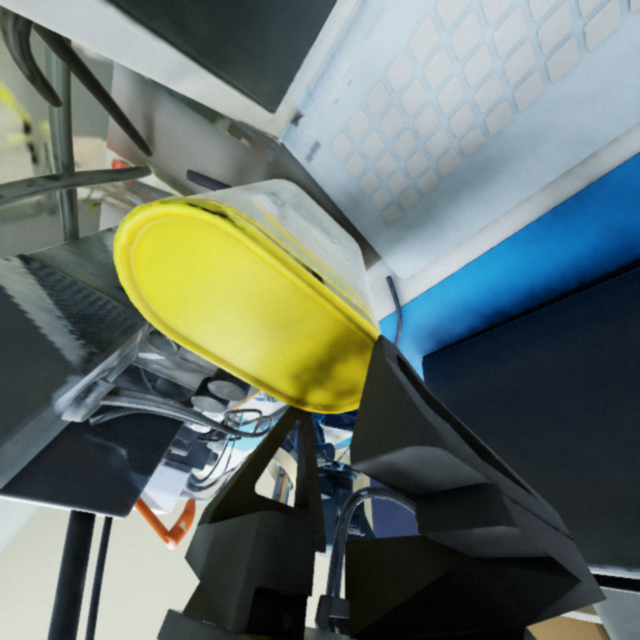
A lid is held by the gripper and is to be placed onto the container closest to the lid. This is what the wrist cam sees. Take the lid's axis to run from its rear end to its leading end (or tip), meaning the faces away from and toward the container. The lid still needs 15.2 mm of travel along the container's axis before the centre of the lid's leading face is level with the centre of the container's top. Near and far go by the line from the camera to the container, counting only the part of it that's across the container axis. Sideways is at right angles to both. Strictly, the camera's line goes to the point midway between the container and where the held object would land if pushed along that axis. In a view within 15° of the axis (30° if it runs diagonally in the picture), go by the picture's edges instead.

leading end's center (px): (271, 328)
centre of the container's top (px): (278, 312)
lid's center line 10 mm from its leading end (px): (266, 339)
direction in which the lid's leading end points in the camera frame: [0.10, -0.56, 0.82]
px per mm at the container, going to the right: 1.5
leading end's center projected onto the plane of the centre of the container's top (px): (278, 313)
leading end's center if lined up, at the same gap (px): (271, 327)
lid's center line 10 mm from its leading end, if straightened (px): (266, 340)

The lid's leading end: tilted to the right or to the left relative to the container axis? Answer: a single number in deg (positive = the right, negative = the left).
2.1

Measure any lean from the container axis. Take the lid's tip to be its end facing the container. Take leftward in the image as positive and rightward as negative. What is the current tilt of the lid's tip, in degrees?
-2.1°

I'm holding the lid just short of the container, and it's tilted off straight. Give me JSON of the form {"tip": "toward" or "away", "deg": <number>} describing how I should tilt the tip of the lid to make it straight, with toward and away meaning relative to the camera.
{"tip": "toward", "deg": 5.4}

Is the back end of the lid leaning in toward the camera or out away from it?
toward
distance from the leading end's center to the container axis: 1 mm
